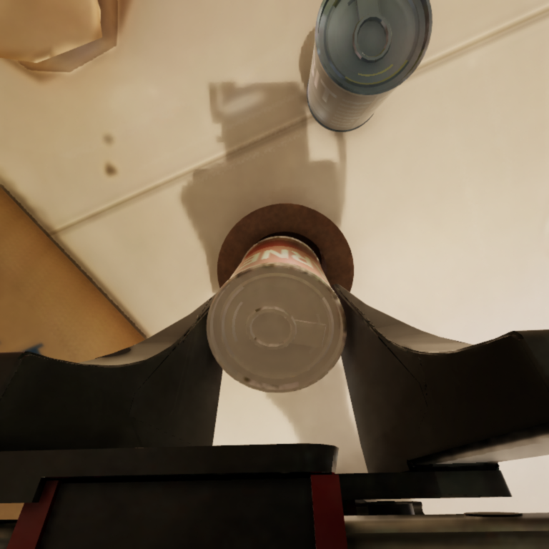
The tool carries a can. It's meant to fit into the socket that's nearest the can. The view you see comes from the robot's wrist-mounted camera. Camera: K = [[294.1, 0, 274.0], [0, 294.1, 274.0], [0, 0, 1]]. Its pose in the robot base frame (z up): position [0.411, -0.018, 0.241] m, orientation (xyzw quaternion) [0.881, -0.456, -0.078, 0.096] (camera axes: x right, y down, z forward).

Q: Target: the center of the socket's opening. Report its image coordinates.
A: (284,273)

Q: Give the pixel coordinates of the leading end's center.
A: (280,277)

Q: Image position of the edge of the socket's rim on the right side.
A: (327,274)

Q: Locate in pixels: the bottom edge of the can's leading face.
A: (280,316)

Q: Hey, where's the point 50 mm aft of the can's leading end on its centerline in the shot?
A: (278,304)

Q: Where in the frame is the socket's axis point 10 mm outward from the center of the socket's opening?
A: (284,277)

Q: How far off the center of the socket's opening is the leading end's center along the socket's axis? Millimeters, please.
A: Unclear from nearly end-on: probably 0 to 21 mm. A side view would settle it.

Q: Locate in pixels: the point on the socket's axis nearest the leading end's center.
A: (284,277)

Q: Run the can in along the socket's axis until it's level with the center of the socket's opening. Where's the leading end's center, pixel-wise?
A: (280,273)

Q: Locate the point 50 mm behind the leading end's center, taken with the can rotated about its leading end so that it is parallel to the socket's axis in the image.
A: (277,303)

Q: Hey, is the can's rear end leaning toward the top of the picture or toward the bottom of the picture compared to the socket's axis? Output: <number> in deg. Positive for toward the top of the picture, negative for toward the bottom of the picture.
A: 0

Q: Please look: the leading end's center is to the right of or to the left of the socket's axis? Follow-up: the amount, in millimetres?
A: left, 2.6 mm

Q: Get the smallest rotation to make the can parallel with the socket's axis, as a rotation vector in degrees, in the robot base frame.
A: [-1, 0, 0]

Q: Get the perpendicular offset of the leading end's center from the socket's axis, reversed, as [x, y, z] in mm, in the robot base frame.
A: [1.4, -2.2, 0.0]

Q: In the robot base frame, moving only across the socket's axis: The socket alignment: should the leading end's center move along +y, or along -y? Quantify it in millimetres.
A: -y, 2.2 mm

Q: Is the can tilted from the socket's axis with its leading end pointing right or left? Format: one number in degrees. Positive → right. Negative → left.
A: -1

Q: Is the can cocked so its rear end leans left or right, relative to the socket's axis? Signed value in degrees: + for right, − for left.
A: 1
